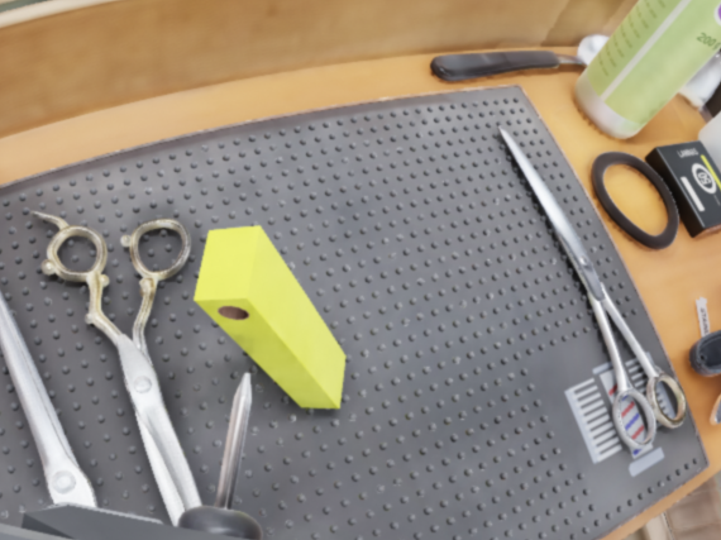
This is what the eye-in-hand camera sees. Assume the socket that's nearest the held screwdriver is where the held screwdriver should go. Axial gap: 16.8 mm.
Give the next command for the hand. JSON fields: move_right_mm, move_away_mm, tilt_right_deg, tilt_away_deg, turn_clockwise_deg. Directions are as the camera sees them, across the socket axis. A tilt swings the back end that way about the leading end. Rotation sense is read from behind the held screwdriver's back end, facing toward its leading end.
{"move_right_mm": -6.6, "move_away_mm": -0.3, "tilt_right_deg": 0, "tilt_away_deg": -7, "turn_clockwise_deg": 0}

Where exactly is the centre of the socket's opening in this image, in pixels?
(233, 313)

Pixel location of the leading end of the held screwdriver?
(247, 373)

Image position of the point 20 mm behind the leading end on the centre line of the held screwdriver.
(234, 445)

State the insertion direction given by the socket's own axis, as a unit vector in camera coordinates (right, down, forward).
[0.15, -0.95, 0.28]

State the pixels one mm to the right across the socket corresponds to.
3.6

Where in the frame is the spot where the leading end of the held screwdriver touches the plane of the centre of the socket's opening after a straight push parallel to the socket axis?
(256, 317)

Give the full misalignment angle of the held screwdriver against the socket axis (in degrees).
7
